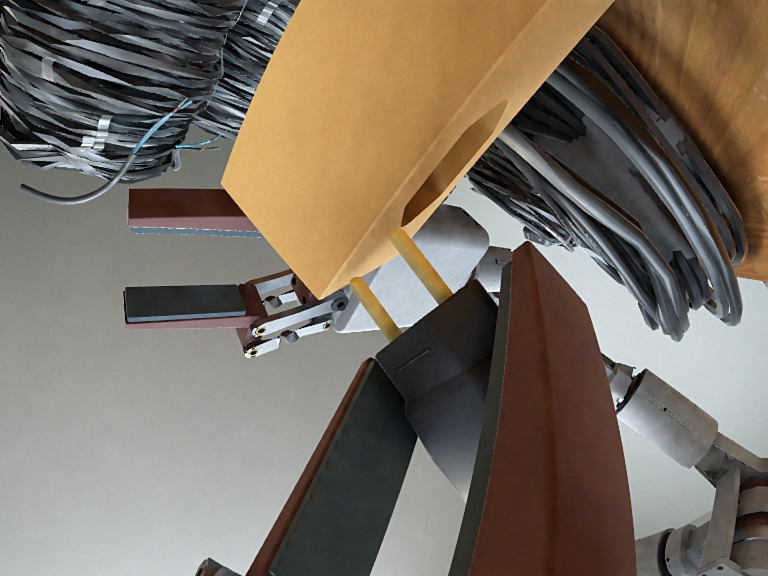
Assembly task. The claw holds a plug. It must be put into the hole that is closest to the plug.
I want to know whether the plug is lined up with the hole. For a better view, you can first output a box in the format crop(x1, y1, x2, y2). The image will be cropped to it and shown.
crop(180, 0, 610, 430)
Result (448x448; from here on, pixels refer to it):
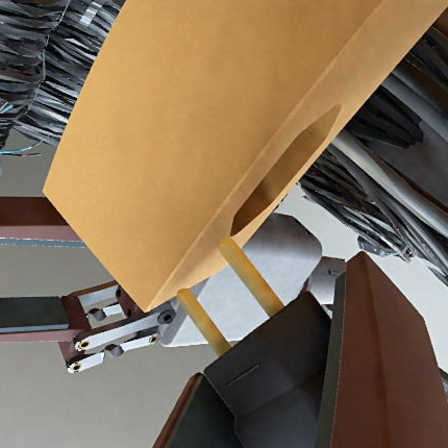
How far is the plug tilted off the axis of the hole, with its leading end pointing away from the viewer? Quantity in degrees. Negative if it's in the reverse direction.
3
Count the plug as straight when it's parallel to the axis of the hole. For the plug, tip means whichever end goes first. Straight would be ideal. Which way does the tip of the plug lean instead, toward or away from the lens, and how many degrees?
Away from the lens, 3°
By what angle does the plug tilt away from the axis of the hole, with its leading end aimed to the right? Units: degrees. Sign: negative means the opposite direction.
6
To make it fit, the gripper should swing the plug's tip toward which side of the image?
Left
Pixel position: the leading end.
[199, 267]
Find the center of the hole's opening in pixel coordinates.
[283, 173]
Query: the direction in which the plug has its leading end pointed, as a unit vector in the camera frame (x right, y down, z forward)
[-0.59, -0.79, 0.16]
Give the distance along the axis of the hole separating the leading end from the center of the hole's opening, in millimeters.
2.3 mm
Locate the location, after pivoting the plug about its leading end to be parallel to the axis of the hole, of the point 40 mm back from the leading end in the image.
[324, 400]
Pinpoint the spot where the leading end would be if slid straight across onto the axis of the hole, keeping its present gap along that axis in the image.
[290, 180]
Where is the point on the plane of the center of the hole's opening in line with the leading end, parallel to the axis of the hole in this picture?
[192, 259]
